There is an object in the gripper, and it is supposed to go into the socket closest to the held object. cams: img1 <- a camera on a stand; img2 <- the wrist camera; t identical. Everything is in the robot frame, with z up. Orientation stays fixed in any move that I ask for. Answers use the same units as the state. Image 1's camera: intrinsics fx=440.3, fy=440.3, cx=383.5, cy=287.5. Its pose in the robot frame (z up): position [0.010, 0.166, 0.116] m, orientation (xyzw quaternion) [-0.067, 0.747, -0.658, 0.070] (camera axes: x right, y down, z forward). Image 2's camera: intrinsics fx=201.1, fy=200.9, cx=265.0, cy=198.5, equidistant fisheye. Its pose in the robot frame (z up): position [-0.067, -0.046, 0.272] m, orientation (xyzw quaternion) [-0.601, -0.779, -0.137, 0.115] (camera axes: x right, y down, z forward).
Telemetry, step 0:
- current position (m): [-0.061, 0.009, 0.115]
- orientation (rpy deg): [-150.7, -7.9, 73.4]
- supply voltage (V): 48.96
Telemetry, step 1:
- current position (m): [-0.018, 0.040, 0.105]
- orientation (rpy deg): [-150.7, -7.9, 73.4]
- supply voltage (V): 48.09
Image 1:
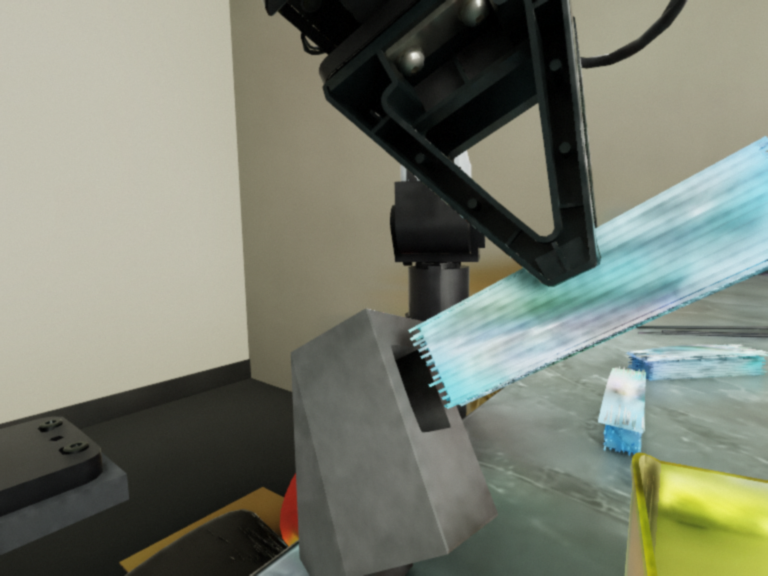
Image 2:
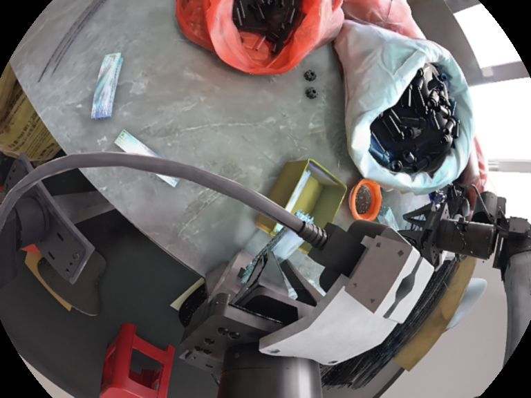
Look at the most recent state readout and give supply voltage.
48.09 V

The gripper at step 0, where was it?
[-0.061, 0.009, 0.115]

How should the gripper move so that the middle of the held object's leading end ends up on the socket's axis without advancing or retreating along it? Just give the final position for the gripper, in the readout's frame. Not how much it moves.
[-0.020, 0.040, 0.102]
